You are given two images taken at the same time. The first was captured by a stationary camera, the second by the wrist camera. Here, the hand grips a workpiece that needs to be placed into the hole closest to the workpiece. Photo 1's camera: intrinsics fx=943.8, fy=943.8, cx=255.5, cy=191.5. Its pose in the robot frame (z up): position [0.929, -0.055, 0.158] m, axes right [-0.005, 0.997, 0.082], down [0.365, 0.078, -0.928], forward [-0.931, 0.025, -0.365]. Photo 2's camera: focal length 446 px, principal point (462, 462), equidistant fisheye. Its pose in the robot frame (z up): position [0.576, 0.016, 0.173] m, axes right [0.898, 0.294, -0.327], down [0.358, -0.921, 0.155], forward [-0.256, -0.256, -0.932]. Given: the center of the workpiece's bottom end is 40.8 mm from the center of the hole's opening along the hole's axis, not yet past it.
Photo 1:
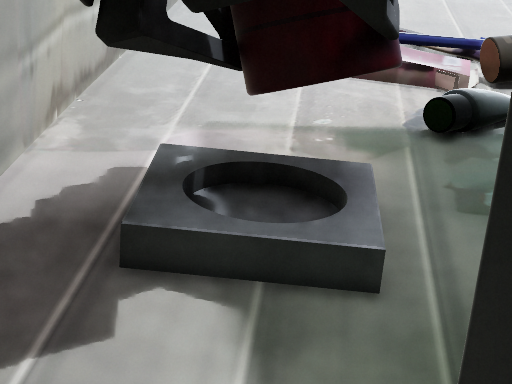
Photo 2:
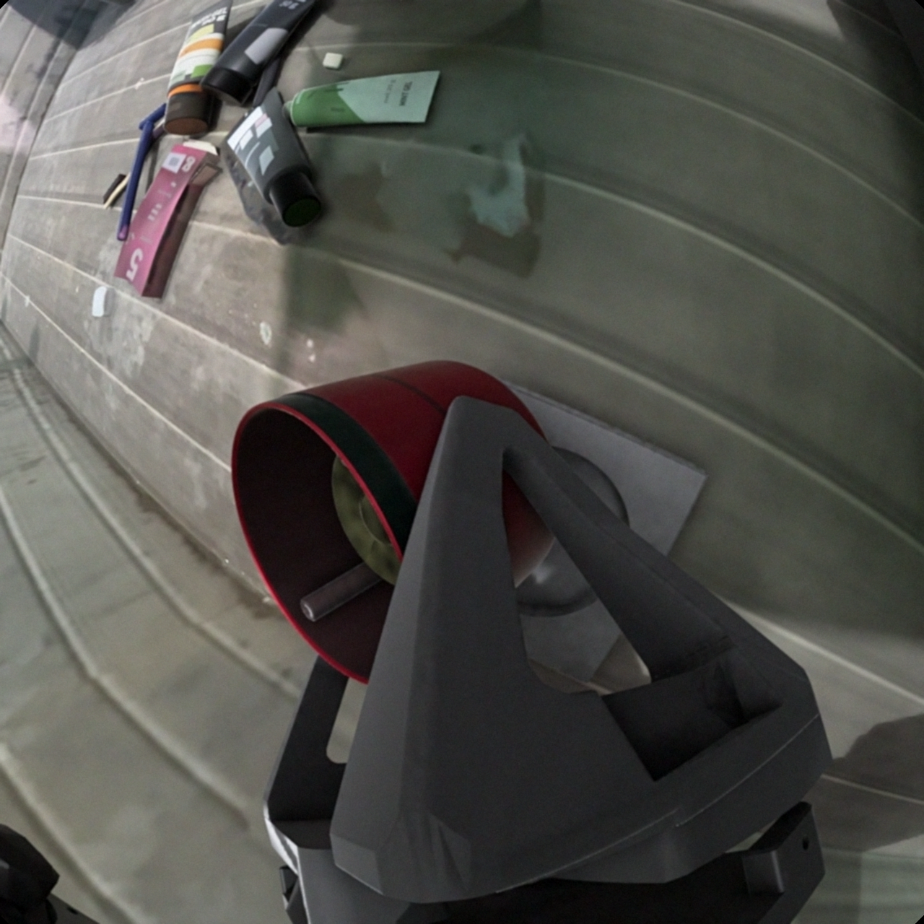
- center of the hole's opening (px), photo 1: (265, 189)
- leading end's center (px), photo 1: (324, 81)
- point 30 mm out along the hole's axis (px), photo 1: (271, 119)
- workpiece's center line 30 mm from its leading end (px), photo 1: (311, 9)
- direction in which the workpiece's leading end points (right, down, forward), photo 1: [0.19, 0.98, 0.11]
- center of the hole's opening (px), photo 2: (538, 536)
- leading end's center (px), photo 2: (455, 478)
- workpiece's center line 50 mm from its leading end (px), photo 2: (306, 557)
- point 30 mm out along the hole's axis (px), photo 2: (521, 566)
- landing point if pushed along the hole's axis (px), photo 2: (494, 457)
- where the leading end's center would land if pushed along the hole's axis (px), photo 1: (314, 172)

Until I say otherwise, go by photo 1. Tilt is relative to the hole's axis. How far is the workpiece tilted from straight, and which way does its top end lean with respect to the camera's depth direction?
14 degrees, top end away from the camera

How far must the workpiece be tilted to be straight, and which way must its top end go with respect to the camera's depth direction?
14 degrees, top end toward the camera

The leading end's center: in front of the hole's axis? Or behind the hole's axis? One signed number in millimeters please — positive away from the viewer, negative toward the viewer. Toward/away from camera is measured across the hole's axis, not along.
26.7

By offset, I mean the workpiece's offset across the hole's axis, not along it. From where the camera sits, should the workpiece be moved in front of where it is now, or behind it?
in front

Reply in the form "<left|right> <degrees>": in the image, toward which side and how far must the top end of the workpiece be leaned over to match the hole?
right 17

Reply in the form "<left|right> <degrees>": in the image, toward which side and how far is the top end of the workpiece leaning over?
left 17

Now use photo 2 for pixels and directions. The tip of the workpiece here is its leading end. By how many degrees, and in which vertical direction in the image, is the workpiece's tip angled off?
10° up

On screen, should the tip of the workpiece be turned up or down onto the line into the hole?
down

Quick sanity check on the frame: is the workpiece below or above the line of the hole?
Above

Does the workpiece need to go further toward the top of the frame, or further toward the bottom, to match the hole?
Further toward the bottom
